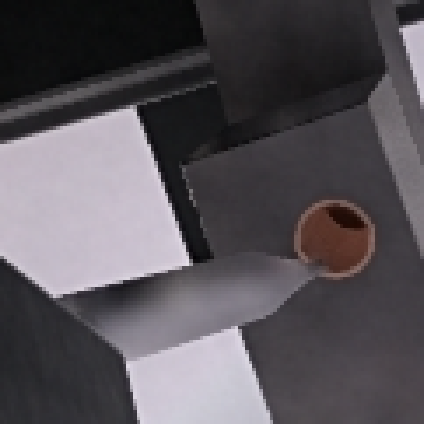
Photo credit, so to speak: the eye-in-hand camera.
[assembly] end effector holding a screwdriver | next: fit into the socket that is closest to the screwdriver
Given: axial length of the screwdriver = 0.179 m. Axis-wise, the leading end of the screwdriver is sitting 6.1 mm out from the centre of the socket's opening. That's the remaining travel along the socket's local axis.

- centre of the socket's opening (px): (334,239)
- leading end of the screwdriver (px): (297,272)
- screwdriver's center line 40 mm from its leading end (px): (125,321)
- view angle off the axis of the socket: 9°
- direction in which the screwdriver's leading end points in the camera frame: [0.39, 0.01, 0.92]
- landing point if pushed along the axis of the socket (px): (303,261)
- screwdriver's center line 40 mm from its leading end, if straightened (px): (241,372)

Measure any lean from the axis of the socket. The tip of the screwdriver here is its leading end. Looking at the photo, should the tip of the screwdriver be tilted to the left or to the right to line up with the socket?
To the left.

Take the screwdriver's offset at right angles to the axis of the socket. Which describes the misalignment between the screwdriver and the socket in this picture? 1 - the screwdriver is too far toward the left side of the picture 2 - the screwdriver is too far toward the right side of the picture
1

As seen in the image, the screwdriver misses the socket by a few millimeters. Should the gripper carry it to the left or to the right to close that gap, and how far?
To the right, 2.5 mm

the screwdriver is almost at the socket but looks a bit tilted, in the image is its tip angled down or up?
its tip is angled down.

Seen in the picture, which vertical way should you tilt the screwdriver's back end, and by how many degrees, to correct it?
Down, 4°

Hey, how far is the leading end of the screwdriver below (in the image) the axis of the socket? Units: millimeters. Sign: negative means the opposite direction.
+1.9
